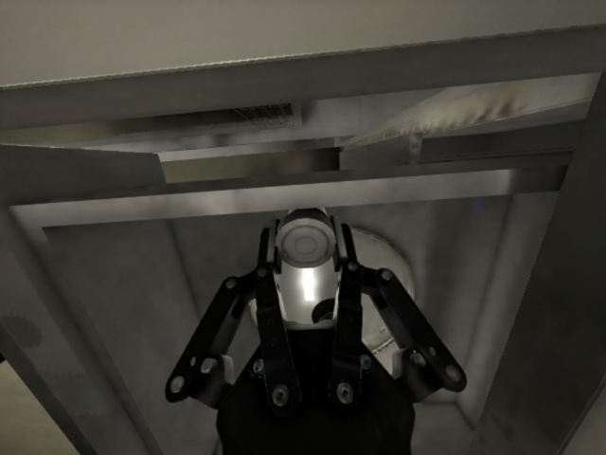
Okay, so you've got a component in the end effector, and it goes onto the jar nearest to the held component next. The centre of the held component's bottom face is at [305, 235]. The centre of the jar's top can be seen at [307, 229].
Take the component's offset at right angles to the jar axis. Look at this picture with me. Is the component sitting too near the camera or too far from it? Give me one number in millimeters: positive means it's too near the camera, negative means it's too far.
+6 mm
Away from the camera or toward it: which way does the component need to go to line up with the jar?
away
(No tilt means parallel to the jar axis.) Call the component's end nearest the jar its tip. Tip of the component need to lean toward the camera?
No
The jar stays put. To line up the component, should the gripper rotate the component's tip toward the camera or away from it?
Rotate the tip 12.1° away from the camera.
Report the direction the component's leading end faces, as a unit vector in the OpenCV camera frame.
[0.00, -0.51, 0.86]
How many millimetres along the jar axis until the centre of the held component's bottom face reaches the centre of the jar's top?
Can't tell exactly from this far: probably 17 to 35 mm. A closer look would settle it.
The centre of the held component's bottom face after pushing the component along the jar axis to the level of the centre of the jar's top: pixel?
[305, 223]
